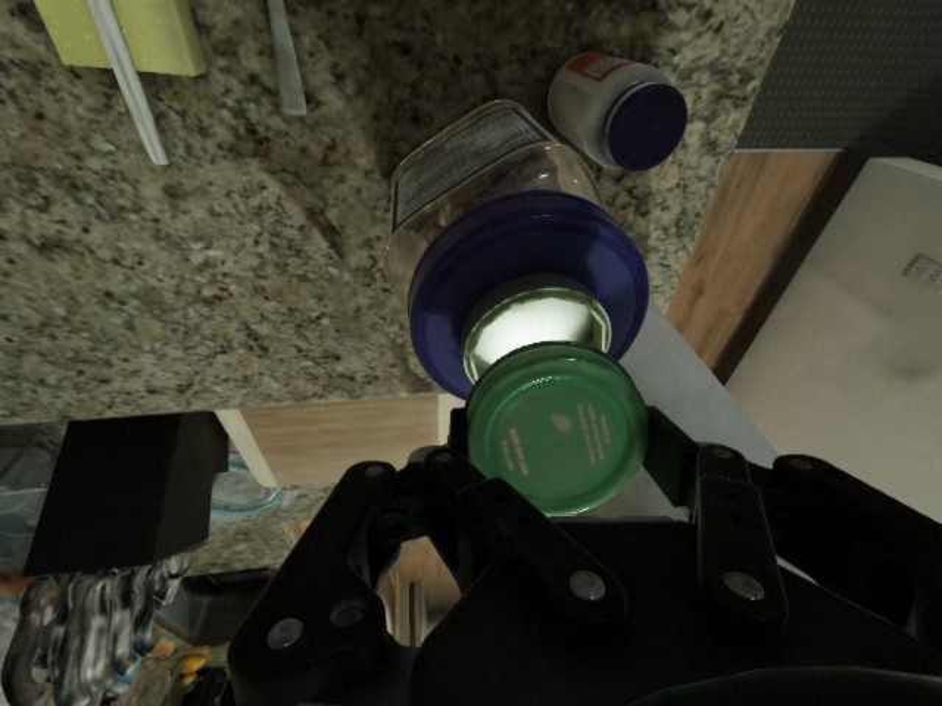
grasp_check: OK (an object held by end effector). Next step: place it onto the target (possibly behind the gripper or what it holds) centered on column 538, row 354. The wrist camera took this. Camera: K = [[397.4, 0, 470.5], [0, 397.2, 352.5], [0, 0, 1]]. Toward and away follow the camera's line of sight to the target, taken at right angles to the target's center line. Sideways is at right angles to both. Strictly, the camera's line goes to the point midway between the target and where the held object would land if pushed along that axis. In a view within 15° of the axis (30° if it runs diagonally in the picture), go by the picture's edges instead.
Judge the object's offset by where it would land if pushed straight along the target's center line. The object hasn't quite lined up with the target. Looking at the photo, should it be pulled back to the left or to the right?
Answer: It should be pulled back to the right.

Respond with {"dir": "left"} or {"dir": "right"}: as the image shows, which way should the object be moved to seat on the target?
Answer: {"dir": "right"}

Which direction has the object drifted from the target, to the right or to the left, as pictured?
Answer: It has drifted to the left.

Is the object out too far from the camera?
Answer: Yes

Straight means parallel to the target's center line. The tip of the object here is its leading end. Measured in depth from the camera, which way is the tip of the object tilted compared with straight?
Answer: Away from the camera

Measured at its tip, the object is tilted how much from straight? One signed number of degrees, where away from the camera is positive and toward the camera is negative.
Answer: +23°
